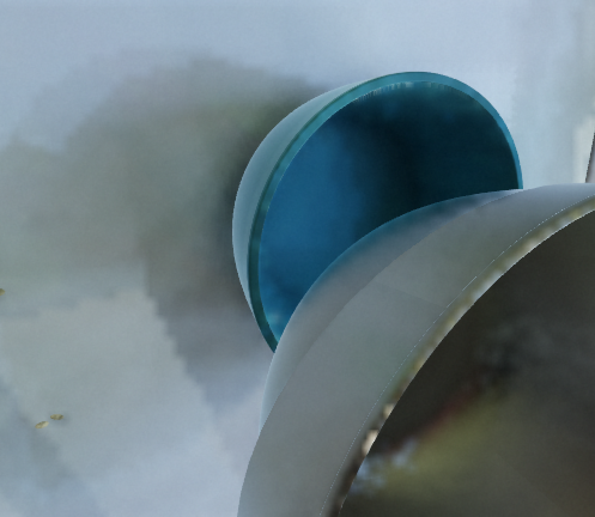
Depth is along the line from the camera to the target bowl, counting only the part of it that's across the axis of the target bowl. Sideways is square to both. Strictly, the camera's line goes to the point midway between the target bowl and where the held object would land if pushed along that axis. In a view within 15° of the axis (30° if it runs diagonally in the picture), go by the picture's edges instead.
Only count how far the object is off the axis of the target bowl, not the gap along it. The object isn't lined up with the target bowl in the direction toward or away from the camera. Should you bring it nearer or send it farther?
Farther

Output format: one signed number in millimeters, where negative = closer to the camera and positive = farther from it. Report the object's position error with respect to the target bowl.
-11.1

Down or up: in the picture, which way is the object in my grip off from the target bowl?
down

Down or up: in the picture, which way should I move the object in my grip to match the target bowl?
up

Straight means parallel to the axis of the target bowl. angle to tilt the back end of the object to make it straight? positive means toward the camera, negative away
-2°

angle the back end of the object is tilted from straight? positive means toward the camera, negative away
+2°

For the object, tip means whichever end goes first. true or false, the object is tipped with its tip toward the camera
false

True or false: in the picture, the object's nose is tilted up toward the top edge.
False

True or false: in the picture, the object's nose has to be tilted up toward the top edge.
True
